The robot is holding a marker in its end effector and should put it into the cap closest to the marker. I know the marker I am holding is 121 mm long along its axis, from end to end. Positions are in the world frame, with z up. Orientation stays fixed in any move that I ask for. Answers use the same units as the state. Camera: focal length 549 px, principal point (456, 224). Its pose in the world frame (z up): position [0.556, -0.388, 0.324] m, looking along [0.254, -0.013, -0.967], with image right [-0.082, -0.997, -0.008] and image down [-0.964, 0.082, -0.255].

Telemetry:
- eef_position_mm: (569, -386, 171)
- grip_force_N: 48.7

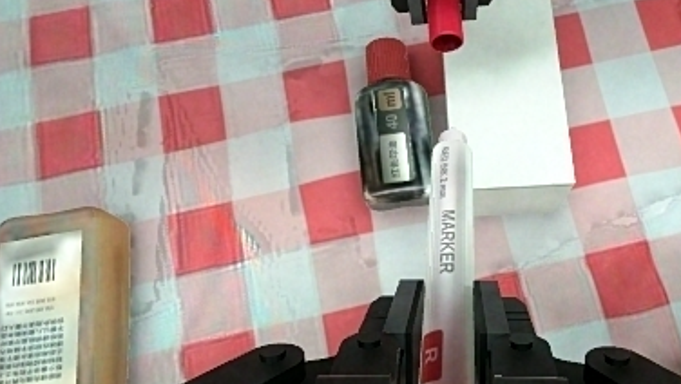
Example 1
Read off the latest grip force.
48.7 N

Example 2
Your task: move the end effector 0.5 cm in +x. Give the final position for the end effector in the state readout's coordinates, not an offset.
(574, -386, 171)
